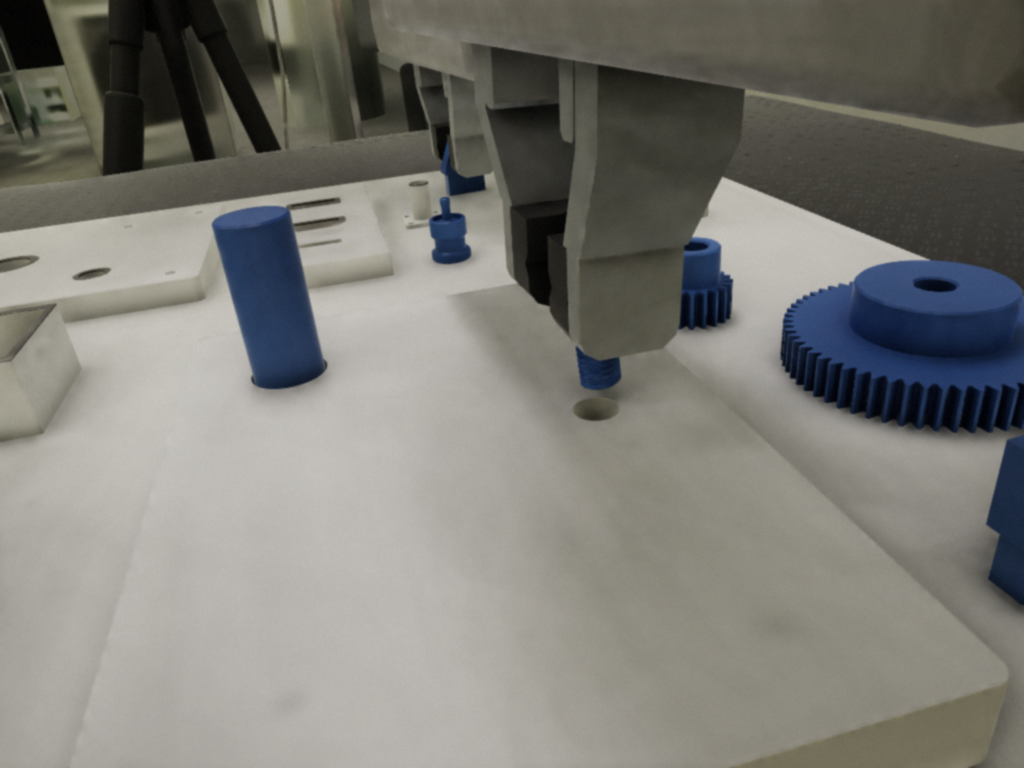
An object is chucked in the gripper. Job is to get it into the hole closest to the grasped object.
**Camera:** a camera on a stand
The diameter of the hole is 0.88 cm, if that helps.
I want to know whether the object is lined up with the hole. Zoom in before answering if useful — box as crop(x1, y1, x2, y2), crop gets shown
crop(540, 330, 650, 440)
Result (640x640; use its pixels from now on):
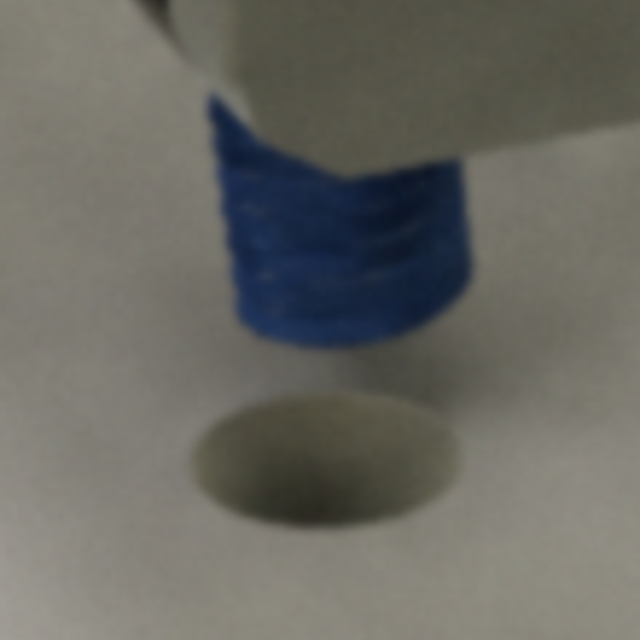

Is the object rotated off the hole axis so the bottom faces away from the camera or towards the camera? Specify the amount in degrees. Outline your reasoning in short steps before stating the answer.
Bottom at (354, 287)
10 mm back along its center line: (321, 25)
If it were straight, that would be at (343, 17)
The difference has a component of 5.8 px towards the camera
At about 12.51 px/mm, that's 5.8 / 12.51 = 0.5 mm
Its top leans asin(0.5 / 10) = 3° that way, so its bottom points away from the camera
So: 3 degrees away

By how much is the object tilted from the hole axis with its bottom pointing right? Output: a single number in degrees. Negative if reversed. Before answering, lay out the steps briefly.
Bottom at (354, 287)
10 mm back along its center line: (321, 25)
If it were straight, that would be at (343, 17)
The difference has a component of 22.8 px left
At about 30.7 px/mm, that's 22.8 / 30.7 = 0.7 mm
Its top leans asin(0.7 / 10) = 4° that way, so its bottom points right
So: 4

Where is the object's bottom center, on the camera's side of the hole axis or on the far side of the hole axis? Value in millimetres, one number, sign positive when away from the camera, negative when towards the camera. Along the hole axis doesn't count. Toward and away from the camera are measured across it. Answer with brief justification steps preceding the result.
Bottom at (354, 287), hole at (328, 455)
Gap along the axis ≈ 3.6 mm
Pushed straight in, it lands at (358, 381)
Its miss has a component of 72.9 px away from the camera
Scale that way ≈ 14.48 px/mm
Offset = 72.9 / 14.48 = 5.0 mm
So: 5.0
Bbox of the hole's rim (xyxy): [194, 390, 463, 523]
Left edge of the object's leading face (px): (232, 300)
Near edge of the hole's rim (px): (330, 523)
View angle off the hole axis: 60 degrees
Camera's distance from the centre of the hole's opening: 14.9 cm
